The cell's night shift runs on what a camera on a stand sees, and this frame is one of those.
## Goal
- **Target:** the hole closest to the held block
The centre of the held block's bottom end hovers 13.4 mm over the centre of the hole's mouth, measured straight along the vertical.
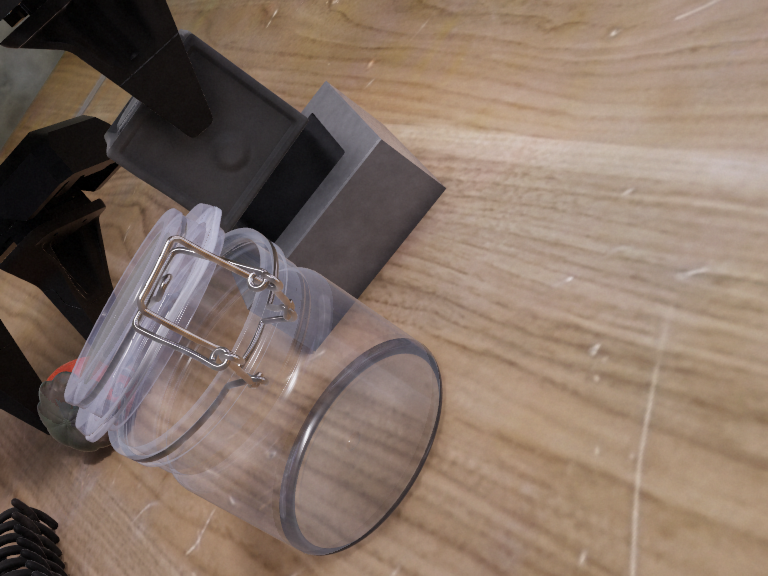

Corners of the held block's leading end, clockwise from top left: [287, 105], [310, 119], [227, 237], [212, 211]
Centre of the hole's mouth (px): [285, 185]
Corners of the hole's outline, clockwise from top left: [312, 112], [345, 152], [256, 265], [232, 215]
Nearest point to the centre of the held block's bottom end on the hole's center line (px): [259, 167]
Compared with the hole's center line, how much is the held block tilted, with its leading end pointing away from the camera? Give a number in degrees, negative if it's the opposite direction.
-8.3
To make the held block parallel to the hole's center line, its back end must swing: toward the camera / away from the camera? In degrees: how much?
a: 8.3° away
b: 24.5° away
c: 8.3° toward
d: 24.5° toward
c
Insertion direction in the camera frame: [0.73, 0.50, 0.46]
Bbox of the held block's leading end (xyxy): [212, 105, 310, 237]
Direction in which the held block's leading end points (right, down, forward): [0.78, 0.54, 0.33]
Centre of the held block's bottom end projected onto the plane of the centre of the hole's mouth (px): [284, 186]
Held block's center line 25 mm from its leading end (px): [207, 132]
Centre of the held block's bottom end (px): [258, 168]
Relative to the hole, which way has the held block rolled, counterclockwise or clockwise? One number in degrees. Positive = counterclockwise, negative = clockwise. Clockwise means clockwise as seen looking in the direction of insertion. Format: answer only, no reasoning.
+6.1
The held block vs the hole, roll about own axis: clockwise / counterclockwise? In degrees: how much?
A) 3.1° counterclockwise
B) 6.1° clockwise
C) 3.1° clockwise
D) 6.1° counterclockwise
D
